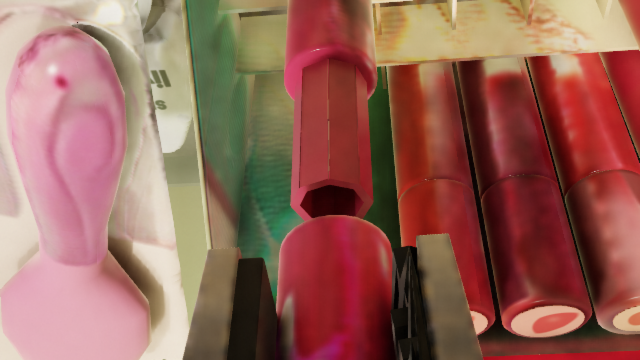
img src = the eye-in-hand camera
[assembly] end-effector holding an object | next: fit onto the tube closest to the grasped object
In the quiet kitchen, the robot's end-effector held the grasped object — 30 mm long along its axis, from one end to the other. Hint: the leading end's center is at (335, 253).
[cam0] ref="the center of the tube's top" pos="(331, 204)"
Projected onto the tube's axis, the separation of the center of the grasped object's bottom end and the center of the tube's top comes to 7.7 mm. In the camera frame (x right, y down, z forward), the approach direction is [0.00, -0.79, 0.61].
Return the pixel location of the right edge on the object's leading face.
(391, 252)
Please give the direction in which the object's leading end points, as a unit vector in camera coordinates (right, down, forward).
[0.00, -0.65, 0.76]
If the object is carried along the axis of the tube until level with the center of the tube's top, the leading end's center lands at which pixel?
(335, 211)
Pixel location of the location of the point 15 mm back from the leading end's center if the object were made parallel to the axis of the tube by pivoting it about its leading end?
(336, 347)
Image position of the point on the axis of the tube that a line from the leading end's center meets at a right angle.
(331, 246)
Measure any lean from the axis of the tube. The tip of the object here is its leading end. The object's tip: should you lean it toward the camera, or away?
toward
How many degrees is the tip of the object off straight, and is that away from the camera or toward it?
11.7°, away from the camera
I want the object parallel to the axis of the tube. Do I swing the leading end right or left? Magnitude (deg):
Right, 0.5°
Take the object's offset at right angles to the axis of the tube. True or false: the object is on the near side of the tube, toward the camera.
False
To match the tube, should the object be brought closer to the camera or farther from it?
Closer
